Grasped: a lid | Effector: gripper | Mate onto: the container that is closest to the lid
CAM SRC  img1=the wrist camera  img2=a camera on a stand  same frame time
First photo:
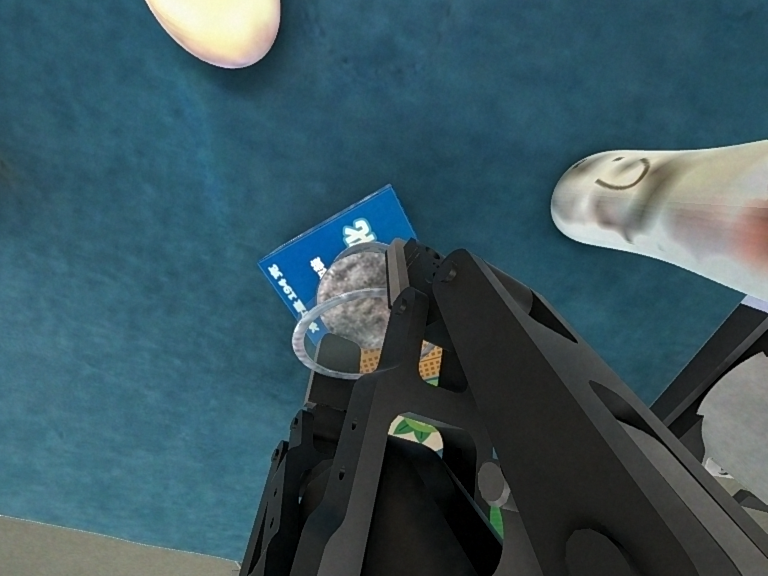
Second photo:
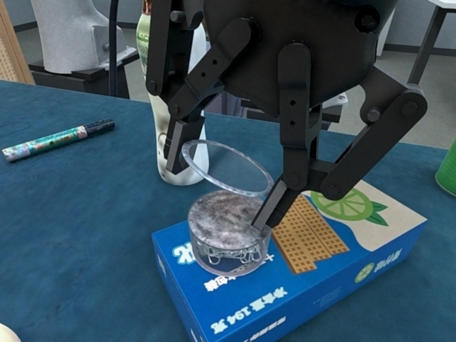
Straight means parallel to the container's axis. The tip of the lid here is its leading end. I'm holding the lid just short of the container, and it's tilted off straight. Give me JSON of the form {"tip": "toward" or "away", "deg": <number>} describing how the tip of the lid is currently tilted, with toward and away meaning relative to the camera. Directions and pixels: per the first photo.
{"tip": "toward", "deg": 23}

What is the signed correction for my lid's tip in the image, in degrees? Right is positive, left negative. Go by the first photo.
11°

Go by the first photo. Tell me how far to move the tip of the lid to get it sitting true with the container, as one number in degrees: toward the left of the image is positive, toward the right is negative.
-11°

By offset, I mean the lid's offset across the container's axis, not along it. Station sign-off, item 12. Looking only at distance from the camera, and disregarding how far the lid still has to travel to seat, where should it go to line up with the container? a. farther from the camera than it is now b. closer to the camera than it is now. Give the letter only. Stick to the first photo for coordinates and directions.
a
